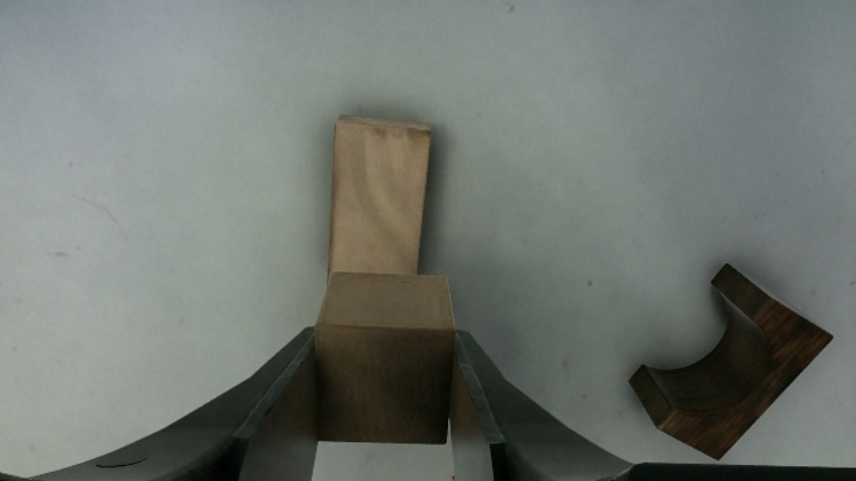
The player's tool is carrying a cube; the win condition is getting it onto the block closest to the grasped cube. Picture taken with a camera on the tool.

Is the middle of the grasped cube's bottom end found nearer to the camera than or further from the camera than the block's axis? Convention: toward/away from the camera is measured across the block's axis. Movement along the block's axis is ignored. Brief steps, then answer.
Leading end at (387, 324), block at (373, 260)
Gap along the axis ≈ 44.8 mm
Pushed straight on, it lands at (390, 259)
Its miss has a component of 2.1 px nearer to the camera
Scale that way ≈ 2.74 px/mm
Offset = 2.1 / 2.74 = 0.8 mm
Final answer: nearer

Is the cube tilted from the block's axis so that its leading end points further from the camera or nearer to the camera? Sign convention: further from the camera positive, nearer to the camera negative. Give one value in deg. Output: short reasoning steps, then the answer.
Leading end at (387, 324)
30 mm back along its center line: (383, 388)
If it were straight, that would be at (384, 389)
The difference has a component of 1.8 px nearer to the camera
At about 3.82 px/mm, that's 1.8 / 3.82 = 0.5 mm
Its tail end leans asin(0.5 / 30) = 1° that way, so its leading end points further from the camera
Final answer: 1

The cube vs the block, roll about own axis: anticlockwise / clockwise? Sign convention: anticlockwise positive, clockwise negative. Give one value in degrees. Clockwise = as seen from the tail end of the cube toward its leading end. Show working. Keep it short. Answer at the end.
Across its leading end, its midline runs from (330, 322) to (443, 326)
Matched to the block, that would run from (330, 319) to (443, 328)
So it's rolled about 2° anticlockwise
Final answer: 2

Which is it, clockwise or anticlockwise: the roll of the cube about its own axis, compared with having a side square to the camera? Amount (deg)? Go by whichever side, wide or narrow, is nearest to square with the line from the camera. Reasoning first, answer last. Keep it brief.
Across its leading end, its midline runs from (330, 322) to (443, 326)
Square to the camera, that would run from (330, 321) to (443, 327)
So it's rolled about 1° anticlockwise
Final answer: anticlockwise, 1°

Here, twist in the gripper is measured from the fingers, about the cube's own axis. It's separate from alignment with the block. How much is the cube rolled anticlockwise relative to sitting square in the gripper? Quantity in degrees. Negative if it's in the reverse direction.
-2

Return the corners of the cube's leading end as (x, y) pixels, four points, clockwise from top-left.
(330, 270), (447, 274), (440, 374), (330, 370)

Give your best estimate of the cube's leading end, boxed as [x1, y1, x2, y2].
[330, 270, 447, 374]

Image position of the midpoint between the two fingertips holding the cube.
(385, 318)

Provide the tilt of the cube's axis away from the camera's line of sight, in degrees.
28°

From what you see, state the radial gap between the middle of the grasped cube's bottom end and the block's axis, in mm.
5.8 mm
